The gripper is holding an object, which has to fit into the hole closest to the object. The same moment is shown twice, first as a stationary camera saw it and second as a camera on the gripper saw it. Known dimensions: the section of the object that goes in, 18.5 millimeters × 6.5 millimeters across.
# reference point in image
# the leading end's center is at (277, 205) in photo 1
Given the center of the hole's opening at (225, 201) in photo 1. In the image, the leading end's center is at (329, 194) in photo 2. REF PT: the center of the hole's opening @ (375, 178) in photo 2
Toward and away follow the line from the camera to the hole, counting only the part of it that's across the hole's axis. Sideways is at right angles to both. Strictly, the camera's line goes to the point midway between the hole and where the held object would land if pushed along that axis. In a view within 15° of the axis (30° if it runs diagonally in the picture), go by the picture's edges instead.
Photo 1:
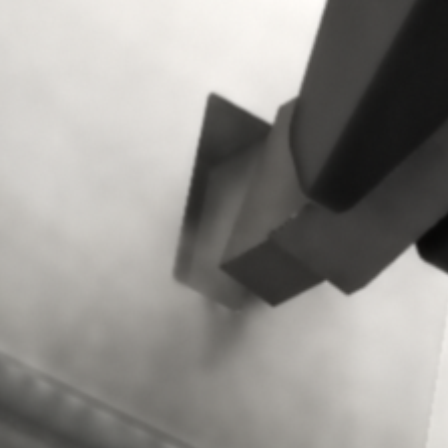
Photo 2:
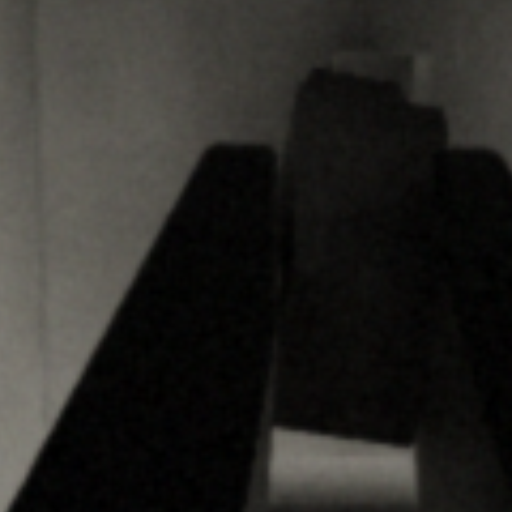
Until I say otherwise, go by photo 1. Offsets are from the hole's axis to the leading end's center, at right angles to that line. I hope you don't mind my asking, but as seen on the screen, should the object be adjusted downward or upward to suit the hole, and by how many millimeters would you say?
Upward, 2.6 mm

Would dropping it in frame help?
No

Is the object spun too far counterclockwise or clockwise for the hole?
Clockwise

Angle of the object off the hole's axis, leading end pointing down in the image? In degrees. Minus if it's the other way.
-0.6

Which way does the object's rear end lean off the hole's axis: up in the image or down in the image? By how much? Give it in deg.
0.6° down

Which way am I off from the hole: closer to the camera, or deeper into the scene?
Deeper into the scene.

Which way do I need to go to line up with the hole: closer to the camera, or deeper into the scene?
Closer to the camera.

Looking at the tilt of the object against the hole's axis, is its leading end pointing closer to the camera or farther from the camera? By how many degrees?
0.6° farther

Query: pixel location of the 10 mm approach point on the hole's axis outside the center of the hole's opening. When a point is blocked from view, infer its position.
(293, 162)

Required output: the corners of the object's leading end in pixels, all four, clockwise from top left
(279, 105), (334, 146), (274, 308), (217, 267)

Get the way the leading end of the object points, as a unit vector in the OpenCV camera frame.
[-0.60, 0.29, 0.74]

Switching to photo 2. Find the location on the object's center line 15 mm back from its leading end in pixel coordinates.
(341, 280)

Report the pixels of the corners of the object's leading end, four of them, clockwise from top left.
(311, 66), (400, 83), (345, 312), (261, 298)

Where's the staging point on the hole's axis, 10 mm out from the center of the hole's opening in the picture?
(387, 231)

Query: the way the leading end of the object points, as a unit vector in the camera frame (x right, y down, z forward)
[-0.03, -0.28, 0.96]

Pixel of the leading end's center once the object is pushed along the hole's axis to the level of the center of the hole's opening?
(327, 180)

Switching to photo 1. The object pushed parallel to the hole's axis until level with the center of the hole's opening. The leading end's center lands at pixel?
(258, 216)
